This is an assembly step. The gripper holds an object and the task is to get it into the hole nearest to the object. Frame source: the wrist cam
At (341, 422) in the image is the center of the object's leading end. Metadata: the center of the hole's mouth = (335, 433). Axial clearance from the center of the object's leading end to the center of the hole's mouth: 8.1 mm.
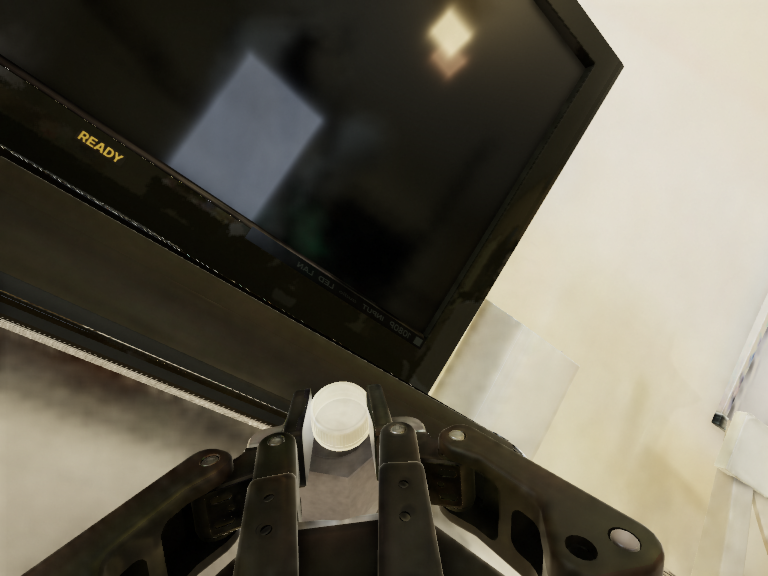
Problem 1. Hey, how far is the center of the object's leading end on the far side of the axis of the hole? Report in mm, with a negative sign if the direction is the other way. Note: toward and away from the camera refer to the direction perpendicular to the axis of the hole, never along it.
-2.5

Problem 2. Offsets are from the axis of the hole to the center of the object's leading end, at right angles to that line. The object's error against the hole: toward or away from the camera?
Toward

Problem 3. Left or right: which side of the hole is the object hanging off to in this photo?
right

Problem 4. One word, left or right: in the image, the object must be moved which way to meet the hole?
left

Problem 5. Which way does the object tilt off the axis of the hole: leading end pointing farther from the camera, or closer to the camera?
Farther
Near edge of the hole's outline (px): (336, 457)
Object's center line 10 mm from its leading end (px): (340, 409)
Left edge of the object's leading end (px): (311, 426)
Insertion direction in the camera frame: [0.00, 0.94, 0.34]
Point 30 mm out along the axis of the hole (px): (331, 378)
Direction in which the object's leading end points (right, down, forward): [-0.02, 0.79, 0.61]
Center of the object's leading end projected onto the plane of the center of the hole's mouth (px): (342, 436)
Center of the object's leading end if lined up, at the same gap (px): (334, 419)
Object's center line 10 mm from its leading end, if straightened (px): (340, 403)
